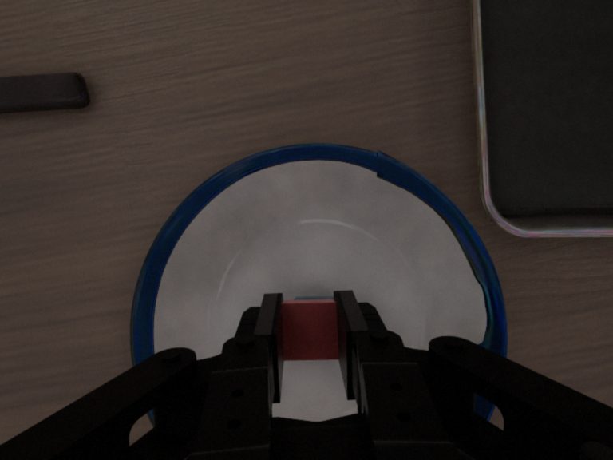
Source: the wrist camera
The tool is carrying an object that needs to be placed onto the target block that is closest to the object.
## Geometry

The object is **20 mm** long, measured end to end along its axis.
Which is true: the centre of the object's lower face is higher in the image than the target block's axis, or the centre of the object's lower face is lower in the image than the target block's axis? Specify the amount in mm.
Higher, 0.1 mm
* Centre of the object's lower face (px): (309, 324)
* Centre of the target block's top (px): (318, 324)
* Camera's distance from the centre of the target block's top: 17.1 cm
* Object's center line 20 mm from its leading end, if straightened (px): (308, 331)
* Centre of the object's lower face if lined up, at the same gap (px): (318, 324)
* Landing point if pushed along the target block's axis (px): (309, 323)
